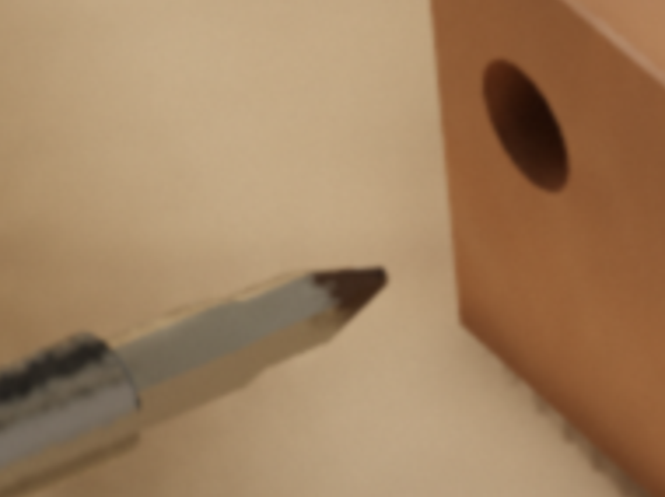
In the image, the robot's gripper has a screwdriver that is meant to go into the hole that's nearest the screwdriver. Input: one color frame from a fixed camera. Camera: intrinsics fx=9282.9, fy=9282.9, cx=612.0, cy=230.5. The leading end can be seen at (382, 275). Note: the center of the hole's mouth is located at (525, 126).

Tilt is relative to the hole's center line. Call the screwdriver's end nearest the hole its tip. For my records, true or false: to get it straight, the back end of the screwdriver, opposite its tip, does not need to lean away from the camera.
False
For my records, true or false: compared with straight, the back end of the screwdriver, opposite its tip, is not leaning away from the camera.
True
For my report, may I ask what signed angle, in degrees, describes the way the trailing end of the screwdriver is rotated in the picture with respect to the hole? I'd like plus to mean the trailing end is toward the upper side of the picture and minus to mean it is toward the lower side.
+4°
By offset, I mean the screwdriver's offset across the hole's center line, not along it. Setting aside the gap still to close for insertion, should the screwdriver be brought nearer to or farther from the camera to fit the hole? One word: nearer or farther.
nearer
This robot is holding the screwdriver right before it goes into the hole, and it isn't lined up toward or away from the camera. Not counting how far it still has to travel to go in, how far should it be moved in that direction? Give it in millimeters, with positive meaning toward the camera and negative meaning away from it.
+2 mm
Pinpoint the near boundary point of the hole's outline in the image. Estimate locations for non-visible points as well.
(552, 111)
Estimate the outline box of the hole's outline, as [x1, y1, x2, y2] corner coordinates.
[482, 59, 568, 192]
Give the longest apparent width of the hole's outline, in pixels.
147 px
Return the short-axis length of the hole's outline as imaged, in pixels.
60 px
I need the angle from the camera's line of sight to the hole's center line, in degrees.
66°
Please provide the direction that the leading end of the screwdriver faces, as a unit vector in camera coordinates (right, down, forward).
[0.81, -0.35, 0.47]
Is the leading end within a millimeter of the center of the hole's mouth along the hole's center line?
no
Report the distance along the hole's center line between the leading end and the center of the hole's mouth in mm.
13 mm
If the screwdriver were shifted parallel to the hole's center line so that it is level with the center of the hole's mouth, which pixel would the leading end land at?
(544, 190)
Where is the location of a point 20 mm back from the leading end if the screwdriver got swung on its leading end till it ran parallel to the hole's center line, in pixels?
(134, 404)
